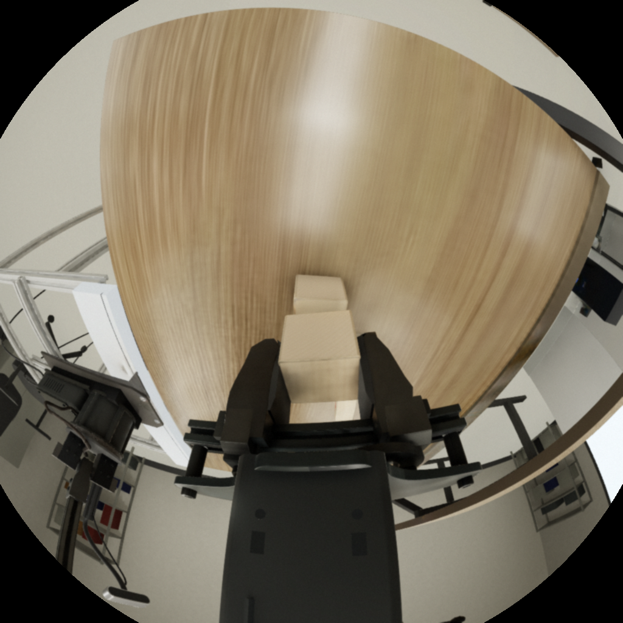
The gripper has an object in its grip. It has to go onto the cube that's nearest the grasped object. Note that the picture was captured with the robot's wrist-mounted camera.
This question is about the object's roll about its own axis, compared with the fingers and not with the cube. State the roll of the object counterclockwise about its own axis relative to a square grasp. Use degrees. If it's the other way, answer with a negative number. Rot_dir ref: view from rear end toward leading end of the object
0
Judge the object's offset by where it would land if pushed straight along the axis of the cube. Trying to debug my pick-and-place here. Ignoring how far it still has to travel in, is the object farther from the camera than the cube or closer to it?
Closer
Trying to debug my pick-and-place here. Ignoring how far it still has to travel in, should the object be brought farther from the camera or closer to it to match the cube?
Farther
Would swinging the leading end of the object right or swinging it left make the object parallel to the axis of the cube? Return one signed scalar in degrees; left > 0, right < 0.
1
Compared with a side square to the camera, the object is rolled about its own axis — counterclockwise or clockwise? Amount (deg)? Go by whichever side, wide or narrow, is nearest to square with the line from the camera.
counterclockwise, 3°
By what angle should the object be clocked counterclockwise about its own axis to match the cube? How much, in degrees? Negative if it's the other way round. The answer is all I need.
-10
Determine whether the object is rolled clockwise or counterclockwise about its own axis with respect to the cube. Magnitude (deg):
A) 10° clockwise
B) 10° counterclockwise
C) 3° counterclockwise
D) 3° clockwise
B
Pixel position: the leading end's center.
(320, 336)
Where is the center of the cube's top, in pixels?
(319, 320)
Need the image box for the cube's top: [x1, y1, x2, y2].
[292, 297, 348, 339]
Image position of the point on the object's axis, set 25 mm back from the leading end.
(322, 375)
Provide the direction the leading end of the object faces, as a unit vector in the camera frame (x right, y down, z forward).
[0.00, -0.58, 0.81]
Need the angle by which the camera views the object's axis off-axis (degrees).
42°
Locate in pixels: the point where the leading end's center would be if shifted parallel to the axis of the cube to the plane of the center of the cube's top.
(319, 307)
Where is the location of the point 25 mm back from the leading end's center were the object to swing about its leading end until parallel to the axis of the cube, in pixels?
(323, 375)
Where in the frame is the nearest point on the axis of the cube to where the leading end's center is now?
(321, 349)
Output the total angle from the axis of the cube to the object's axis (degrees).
1°
